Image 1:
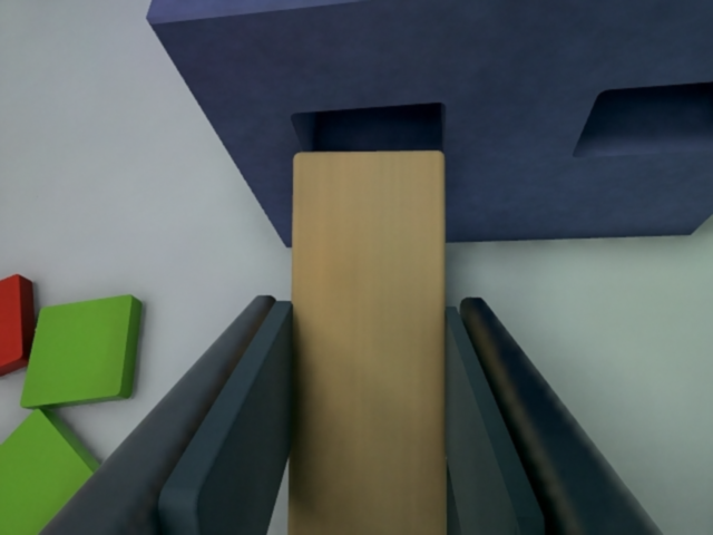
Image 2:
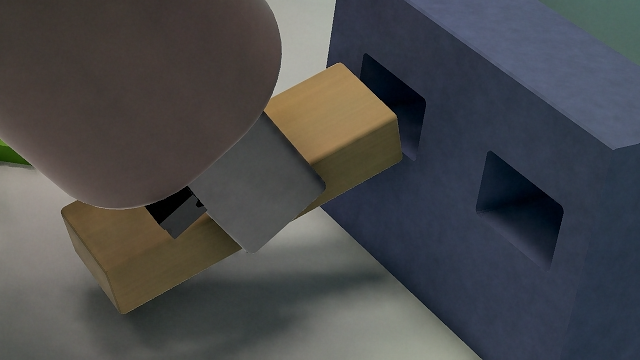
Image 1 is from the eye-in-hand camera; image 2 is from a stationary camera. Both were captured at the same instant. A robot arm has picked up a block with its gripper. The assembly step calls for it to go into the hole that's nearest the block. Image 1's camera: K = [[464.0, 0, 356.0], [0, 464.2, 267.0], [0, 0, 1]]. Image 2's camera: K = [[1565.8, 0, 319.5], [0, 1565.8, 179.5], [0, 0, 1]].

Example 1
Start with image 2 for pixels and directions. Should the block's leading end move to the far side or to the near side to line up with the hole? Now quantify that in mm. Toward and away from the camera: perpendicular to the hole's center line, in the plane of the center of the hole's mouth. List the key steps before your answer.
Image 2: leading end at [372, 109], hole at [389, 106]
Image 1: leading end at [369, 162], hole at [371, 141]
Let g be the gap along the axis, d the offset away from image 2's camera, and s the offset downward in image 2
s ≈ 0.1 mm
In image 2 it looks 4.0 mm out along the axis: 0.83 g + 0.56 d = 4.0
In image 1 it looks -0.1 mm across the axis (right is positive): -0.75 d + 0.66 s = -0.1
Solving: g = 4.7 mm, d = 0.2 mm
Answer: near side, 0.2 mm
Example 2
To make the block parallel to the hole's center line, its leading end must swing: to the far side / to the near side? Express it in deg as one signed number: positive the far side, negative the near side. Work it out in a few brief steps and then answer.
If it were straight, the block would be seen about 57° from end-on
It's seen about 71° from end-on
Its tail end leans 71 - 57 = 14° to the far side, so its leading end points to the near side
Answer: +14
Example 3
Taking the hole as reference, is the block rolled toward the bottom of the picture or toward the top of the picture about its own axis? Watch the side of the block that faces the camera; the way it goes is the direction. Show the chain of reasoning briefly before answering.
Across its leading end, its midline runs from [344, 82] to [401, 138]
Matched to the hole, that would run from [345, 85] to [401, 134]
So it's rolled about 5° toward the bottom of the picture
Answer: down
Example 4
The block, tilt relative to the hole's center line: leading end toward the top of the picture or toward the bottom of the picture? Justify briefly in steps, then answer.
Leading end at [372, 109]
50 mm back along its center line: [188, 209]
If it were straight, that would be at [183, 144]
The difference has a component of 65.9 px toward the bottom of the picture
At about 4.51 px/mm, that's 65.9 / 4.51 = 14.6 mm
Its tail end leans asin(14.6 / 50) = 17° that way, so its leading end points toward the top of the picture
Answer: up
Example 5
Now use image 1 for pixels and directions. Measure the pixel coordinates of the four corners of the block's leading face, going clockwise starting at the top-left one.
[292, 150], [445, 148], [435, 173], [307, 174]
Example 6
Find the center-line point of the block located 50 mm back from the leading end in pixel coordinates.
[368, 452]
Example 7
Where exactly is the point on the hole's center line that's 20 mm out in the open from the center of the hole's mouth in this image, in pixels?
[367, 238]
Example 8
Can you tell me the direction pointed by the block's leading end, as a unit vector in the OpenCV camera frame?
[0.01, -1.00, 0.06]
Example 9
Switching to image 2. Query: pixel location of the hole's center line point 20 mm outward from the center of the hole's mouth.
[318, 119]
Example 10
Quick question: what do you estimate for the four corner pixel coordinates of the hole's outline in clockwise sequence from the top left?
[364, 51], [427, 100], [415, 162], [354, 111]
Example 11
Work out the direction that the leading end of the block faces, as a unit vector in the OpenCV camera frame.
[0.84, -0.46, 0.28]
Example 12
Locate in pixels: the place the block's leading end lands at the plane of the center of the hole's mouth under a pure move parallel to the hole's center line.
[388, 106]
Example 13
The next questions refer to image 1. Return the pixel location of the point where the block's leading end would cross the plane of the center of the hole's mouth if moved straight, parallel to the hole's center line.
[370, 141]
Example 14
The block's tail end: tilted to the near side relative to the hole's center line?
no
